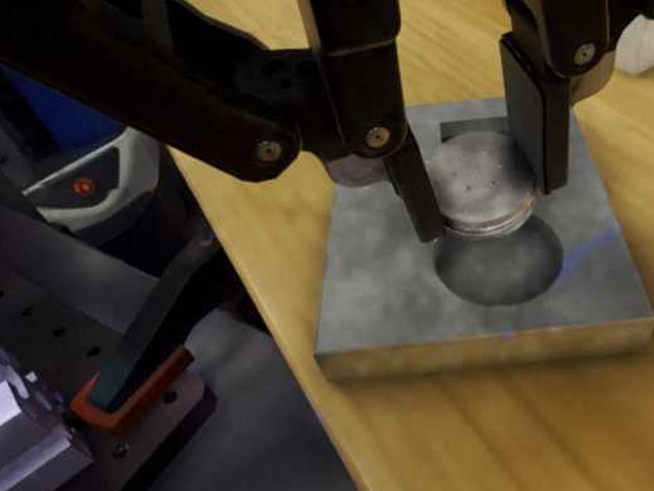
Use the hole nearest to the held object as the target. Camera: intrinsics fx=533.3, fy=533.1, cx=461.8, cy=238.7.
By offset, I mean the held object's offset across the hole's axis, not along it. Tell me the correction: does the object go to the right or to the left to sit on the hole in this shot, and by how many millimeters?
To the right, 4.0 millimeters
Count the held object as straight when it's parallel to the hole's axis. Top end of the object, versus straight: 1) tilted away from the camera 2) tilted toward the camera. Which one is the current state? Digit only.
2
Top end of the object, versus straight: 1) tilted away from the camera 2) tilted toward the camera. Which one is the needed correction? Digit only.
1
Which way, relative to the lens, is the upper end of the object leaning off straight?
Toward the lens
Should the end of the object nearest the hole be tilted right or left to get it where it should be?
left
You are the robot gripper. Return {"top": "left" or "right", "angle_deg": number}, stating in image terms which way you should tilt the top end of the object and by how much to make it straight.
{"top": "right", "angle_deg": 4}
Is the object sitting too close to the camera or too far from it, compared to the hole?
Too far
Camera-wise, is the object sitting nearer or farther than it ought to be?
farther
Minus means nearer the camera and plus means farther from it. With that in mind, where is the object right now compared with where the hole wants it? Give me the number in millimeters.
+10.8 mm
